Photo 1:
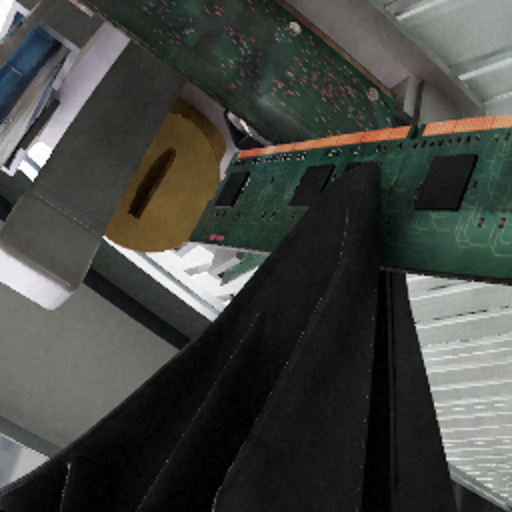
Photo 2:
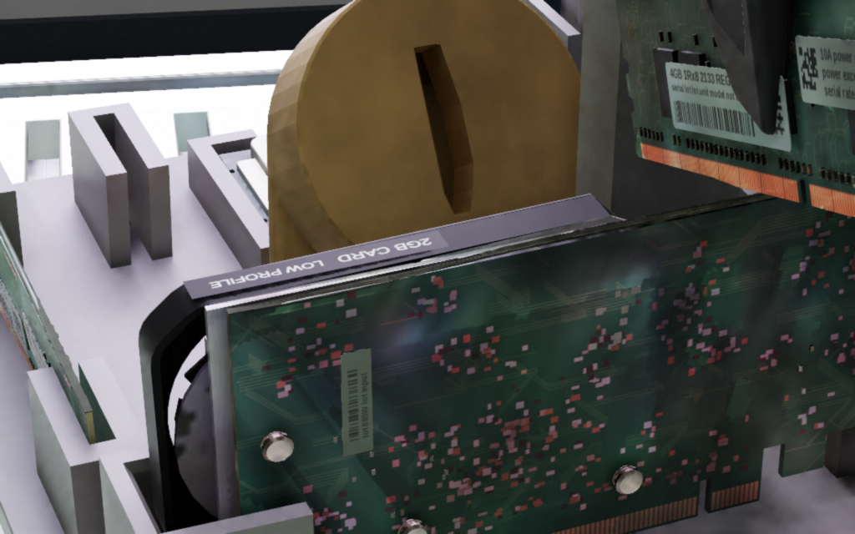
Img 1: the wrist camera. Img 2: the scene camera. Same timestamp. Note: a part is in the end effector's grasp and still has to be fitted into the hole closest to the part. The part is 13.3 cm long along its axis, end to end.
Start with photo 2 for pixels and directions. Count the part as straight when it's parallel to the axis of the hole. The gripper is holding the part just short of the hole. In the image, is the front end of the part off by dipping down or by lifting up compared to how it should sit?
up

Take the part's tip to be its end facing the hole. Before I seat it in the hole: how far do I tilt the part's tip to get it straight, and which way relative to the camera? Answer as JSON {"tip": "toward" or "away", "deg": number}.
{"tip": "toward", "deg": 9}

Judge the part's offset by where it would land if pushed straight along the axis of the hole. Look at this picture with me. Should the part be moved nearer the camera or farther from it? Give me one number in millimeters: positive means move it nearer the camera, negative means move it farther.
-3 mm

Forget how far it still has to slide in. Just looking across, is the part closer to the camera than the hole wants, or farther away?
closer

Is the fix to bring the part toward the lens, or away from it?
Away from the lens, 3 mm.
